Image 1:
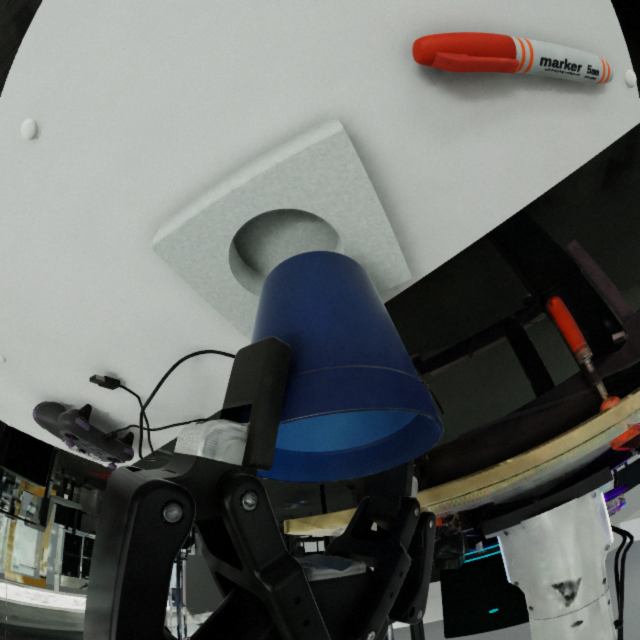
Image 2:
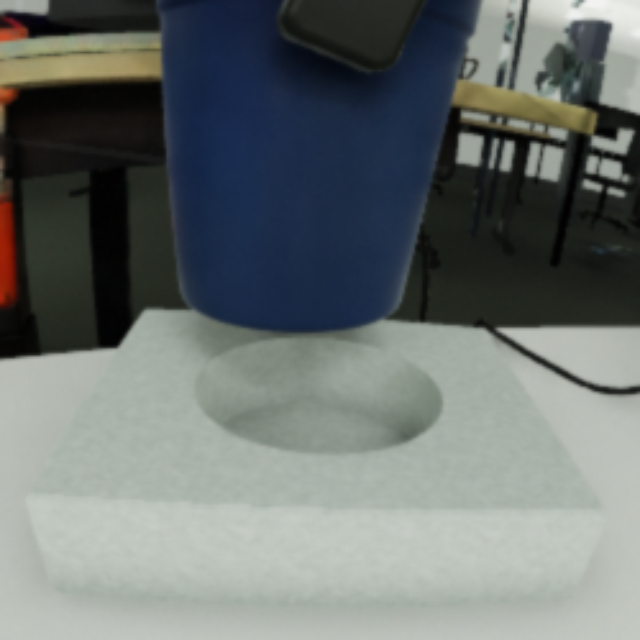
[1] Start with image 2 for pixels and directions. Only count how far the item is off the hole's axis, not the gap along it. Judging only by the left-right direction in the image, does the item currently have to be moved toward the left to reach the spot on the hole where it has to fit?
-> No
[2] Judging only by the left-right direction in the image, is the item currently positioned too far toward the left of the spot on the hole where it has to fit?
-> Yes
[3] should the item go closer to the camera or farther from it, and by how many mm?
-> closer to the camera, 15.2 mm
